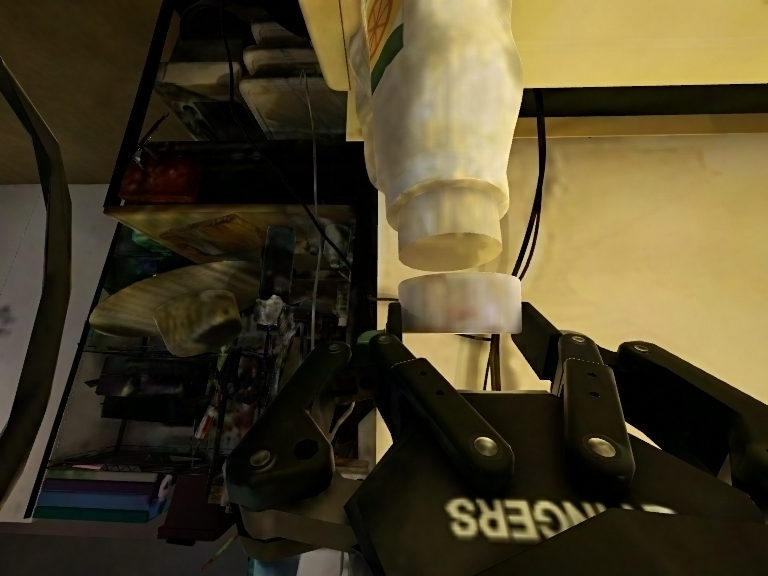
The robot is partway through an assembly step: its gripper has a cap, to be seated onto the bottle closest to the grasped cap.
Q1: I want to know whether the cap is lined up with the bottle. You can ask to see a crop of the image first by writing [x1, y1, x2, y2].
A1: [310, 160, 560, 410]
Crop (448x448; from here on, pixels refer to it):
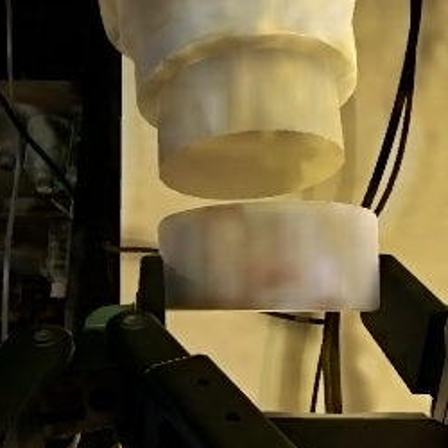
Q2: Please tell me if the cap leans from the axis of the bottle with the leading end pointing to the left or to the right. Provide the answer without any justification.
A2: right
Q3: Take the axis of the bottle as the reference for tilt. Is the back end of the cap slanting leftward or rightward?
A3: It slants leftward.
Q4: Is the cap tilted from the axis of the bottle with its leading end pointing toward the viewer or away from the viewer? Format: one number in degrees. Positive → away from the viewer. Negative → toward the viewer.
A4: -7
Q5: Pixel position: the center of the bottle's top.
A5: (249, 170)
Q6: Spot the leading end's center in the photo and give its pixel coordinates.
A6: (262, 220)
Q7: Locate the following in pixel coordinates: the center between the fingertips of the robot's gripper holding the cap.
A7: (259, 277)
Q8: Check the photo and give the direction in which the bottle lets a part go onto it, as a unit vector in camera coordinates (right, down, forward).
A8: [-0.01, -0.96, 0.28]
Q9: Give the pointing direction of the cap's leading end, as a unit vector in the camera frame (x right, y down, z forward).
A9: [0.00, -0.99, 0.15]
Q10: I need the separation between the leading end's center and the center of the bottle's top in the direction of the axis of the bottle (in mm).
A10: 16.0 mm
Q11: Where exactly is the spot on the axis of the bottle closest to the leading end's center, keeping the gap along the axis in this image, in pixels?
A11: (252, 221)
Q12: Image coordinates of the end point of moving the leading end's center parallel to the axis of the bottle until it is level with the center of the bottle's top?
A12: (258, 169)
